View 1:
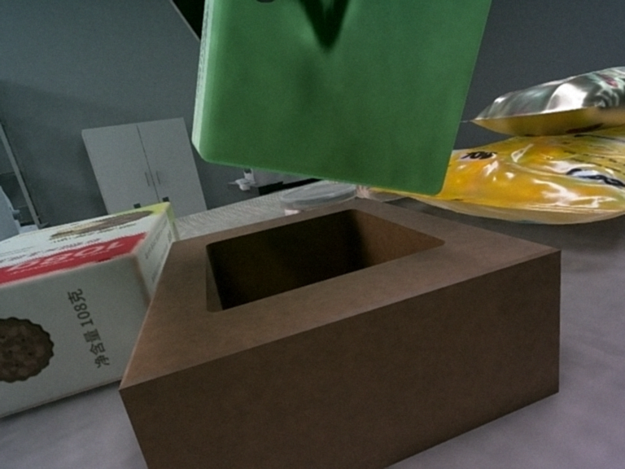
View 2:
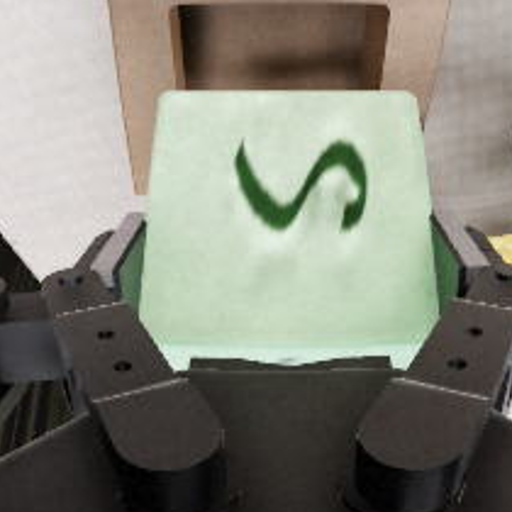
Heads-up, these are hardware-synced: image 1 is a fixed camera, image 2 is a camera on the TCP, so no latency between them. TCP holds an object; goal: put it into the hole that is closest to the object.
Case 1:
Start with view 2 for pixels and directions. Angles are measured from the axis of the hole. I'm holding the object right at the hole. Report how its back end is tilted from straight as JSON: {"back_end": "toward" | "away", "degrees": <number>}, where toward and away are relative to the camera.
{"back_end": "away", "degrees": 19}
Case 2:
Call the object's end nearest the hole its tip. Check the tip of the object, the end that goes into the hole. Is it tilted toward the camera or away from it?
Toward the camera
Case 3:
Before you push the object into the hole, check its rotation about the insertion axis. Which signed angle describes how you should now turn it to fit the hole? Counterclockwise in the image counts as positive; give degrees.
-3°
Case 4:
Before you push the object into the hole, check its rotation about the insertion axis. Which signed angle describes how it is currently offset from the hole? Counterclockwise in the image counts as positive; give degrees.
+3°
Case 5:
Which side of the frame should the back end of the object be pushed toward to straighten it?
Right
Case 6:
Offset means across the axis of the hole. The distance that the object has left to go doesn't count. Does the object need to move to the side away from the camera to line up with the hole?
No
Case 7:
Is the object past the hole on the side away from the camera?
Yes
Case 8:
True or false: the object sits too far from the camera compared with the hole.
True
